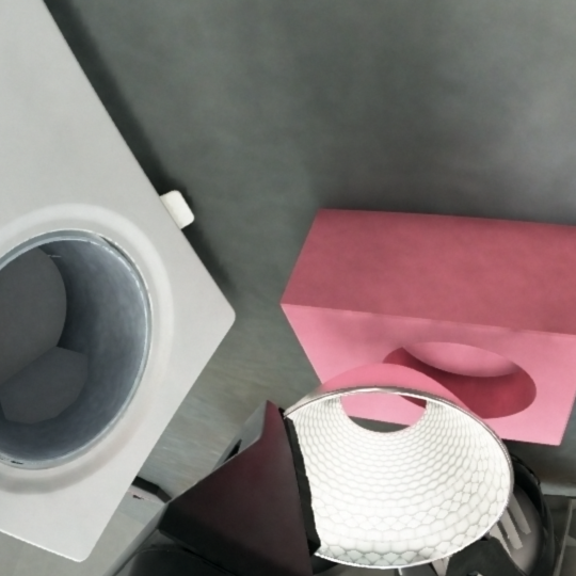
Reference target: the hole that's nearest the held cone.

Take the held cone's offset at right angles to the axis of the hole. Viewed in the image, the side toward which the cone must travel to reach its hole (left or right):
Right
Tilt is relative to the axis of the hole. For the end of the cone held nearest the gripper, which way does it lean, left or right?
right
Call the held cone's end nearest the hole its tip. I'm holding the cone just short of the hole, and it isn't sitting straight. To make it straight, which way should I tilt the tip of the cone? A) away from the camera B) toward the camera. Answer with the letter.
B
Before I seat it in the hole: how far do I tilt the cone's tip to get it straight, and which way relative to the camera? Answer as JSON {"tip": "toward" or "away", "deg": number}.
{"tip": "toward", "deg": 28}
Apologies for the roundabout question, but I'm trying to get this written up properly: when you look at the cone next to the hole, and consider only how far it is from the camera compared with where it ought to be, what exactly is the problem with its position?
It's too close to the camera
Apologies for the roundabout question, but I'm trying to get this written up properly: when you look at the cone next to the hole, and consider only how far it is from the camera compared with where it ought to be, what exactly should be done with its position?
Move it farther from the camera
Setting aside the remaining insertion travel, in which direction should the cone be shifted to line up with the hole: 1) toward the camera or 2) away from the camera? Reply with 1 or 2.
2
